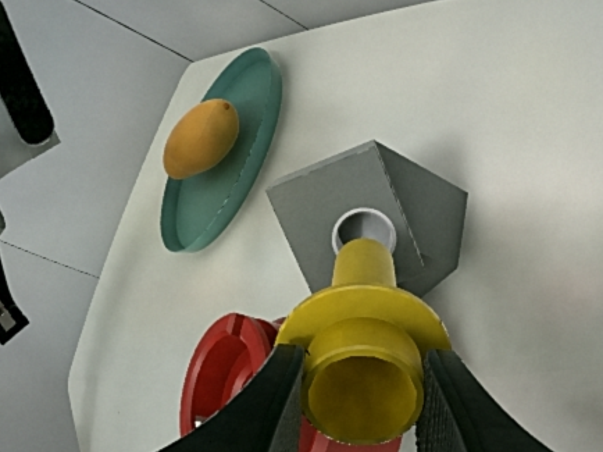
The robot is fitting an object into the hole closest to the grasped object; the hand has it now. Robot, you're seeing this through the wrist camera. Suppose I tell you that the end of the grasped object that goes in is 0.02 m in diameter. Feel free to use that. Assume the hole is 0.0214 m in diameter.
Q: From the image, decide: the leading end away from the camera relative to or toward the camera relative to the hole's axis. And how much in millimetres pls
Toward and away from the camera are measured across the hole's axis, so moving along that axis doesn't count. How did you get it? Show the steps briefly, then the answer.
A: Leading end at [364, 264], hole at [364, 239]
Gap along the axis ≈ 17.0 mm
Pushed straight in, it lands at [364, 250]
Its miss has a component of 11.2 px away from the camera
Scale that way ≈ 2.56 px/mm
Offset = 11.2 / 2.56 = 4.4 mm
Answer: Away, 4.4 mm

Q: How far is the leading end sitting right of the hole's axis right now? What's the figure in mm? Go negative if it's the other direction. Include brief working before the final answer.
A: Leading end at [364, 264], hole at [364, 239]
Gap along the axis ≈ 17.0 mm
Pushed straight in, it lands at [364, 250]
Its miss has a component of 0.5 px right
Scale that way ≈ 2.67 px/mm
Offset = 0.5 / 2.67 = 0.2 mm
Answer: +0.2

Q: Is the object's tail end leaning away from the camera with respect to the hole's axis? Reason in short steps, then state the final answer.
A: If it were straight, the object would be seen about 18° from end-on
It's seen about 22° from end-on
Its tail end leans 22 - 18 = 4° away from the camera, so its leading end points toward the camera
Answer: Yes
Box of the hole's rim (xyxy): [335, 211, 392, 266]
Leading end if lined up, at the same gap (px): [363, 252]
